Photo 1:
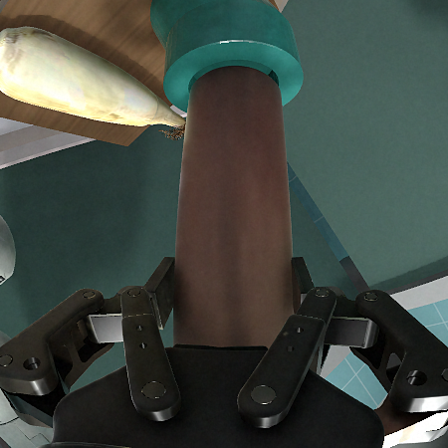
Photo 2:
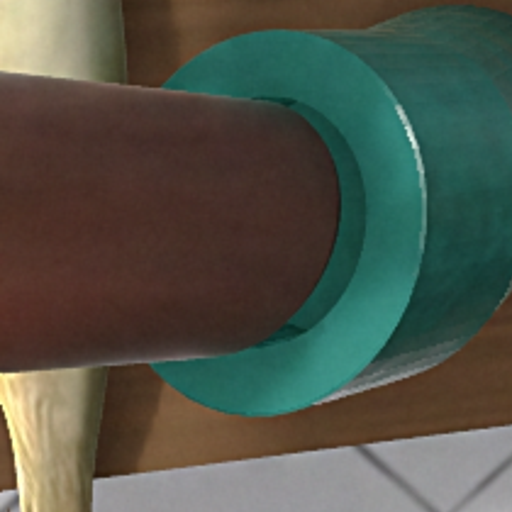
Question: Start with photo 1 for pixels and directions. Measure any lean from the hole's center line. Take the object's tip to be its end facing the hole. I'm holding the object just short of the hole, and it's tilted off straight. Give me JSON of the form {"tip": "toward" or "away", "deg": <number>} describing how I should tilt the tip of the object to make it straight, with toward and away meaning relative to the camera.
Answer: {"tip": "toward", "deg": 6.8}

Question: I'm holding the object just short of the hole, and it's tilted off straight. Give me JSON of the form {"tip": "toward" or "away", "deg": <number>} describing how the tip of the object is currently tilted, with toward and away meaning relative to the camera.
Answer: {"tip": "away", "deg": 6.8}

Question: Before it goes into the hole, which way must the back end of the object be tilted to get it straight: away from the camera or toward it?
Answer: The back end must be tilted 6.8° away from the camera.

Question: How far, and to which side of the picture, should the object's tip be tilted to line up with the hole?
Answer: 4.3° to the left

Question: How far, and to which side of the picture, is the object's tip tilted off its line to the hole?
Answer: 4.3° to the right
